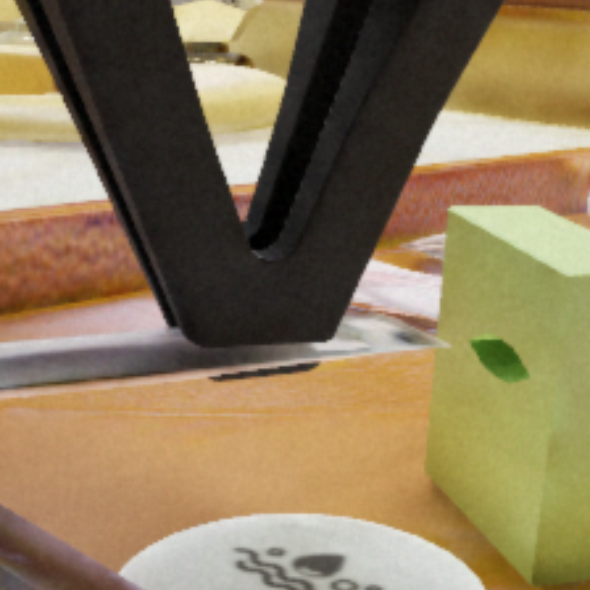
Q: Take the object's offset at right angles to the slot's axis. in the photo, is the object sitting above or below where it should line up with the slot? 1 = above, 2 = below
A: 1
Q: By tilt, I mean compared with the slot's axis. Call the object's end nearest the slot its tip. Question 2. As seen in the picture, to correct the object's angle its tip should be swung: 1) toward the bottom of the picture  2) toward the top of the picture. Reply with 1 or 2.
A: 1
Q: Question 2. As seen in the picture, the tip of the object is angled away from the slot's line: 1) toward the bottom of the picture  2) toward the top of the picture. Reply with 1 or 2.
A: 2
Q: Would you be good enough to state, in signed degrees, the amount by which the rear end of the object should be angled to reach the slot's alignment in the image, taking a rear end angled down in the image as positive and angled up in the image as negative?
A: -2°
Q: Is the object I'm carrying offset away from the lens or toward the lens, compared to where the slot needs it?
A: It's offset toward the lens.
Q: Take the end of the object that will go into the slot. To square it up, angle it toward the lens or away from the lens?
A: Toward the lens
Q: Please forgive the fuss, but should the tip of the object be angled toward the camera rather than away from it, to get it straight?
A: Yes
